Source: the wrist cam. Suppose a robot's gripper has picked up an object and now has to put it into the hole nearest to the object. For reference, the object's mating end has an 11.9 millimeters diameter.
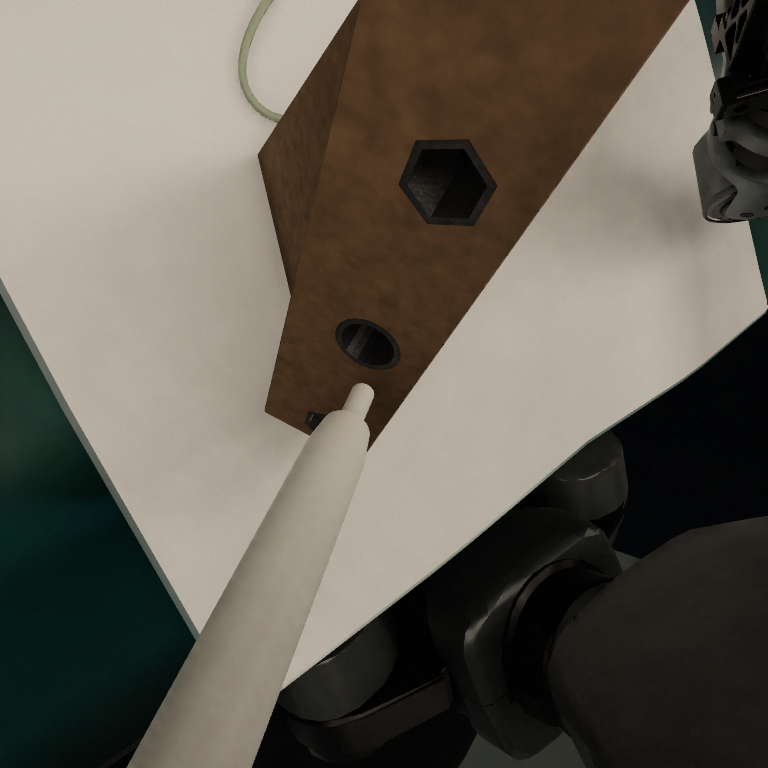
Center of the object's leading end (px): [363, 392]
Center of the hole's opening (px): [367, 345]
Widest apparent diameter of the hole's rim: 57 px
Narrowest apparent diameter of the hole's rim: 35 px
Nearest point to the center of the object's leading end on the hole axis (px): [340, 392]
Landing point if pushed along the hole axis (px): [388, 344]
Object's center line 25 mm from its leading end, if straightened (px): [313, 487]
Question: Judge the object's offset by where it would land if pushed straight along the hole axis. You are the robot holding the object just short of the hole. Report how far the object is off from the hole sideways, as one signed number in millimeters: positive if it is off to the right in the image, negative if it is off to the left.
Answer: +4 mm
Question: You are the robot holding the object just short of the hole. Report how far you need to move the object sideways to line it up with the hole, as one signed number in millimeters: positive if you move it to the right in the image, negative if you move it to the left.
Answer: -4 mm
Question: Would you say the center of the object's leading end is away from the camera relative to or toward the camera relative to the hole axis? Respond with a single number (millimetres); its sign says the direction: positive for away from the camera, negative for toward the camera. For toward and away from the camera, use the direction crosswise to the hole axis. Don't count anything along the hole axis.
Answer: -4
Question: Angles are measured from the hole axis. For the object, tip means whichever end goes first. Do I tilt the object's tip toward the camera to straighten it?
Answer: Yes.
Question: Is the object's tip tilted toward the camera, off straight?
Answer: No.
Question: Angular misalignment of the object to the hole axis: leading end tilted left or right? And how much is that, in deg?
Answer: Left, 1°
